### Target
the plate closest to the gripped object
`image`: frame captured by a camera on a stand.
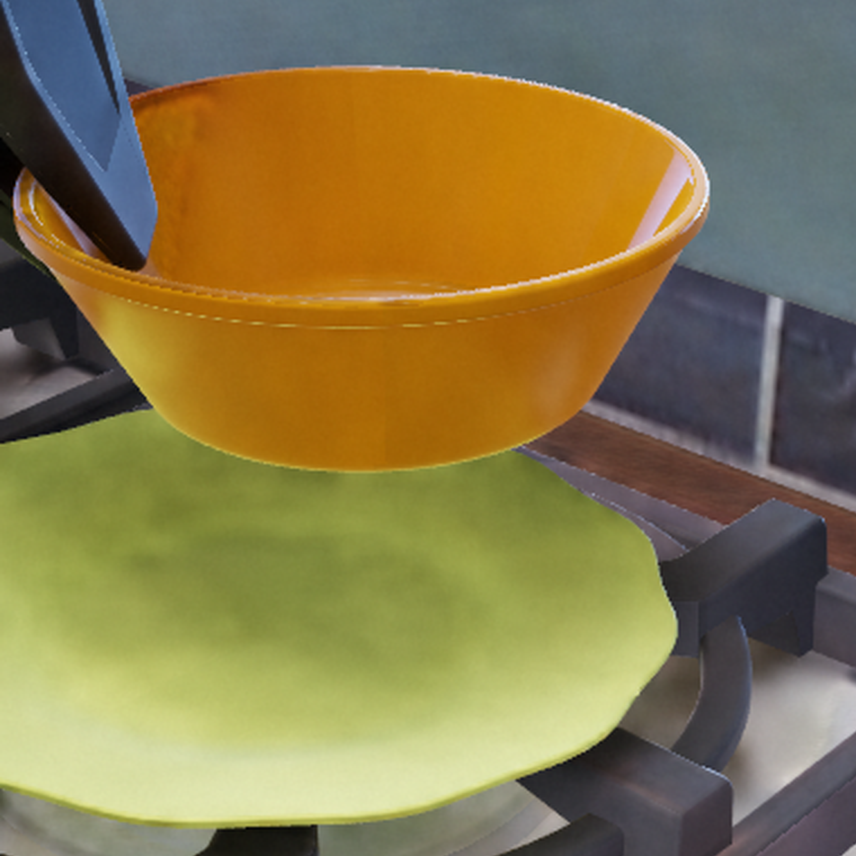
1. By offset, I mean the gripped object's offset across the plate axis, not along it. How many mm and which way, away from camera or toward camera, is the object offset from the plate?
12.6 mm away from the camera.
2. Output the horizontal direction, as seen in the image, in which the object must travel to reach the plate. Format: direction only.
left
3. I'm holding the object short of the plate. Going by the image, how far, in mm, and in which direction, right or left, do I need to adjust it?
10.2 mm, left
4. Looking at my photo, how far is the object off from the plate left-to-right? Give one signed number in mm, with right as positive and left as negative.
+10.2 mm
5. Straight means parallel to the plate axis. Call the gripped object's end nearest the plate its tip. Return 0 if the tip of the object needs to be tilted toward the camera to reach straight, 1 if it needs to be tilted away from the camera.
1
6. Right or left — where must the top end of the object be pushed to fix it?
It must be pushed to the right.
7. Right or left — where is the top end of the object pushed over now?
It is pushed over to the left.
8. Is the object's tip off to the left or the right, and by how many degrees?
The right, 2°
